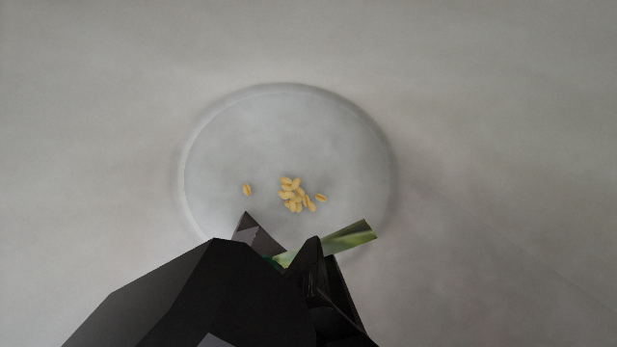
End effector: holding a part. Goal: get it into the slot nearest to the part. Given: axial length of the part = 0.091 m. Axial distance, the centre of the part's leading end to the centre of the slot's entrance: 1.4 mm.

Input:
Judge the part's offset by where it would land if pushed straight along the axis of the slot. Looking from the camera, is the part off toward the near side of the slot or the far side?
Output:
Far side
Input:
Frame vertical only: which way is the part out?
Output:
Toward the top
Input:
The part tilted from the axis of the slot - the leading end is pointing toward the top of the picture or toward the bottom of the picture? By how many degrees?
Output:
down, 10°
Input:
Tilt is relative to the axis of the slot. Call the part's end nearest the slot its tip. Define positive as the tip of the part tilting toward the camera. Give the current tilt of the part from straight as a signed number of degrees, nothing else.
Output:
3
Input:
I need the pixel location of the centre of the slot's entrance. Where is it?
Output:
(270, 264)
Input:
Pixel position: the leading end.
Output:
(278, 261)
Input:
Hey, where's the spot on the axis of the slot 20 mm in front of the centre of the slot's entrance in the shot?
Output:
(288, 262)
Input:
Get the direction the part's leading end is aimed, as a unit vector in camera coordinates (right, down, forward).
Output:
[-0.83, 0.45, 0.32]
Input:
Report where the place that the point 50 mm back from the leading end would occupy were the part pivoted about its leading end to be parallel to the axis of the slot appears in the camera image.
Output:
(325, 255)
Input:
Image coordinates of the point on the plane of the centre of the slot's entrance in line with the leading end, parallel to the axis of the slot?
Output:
(277, 261)
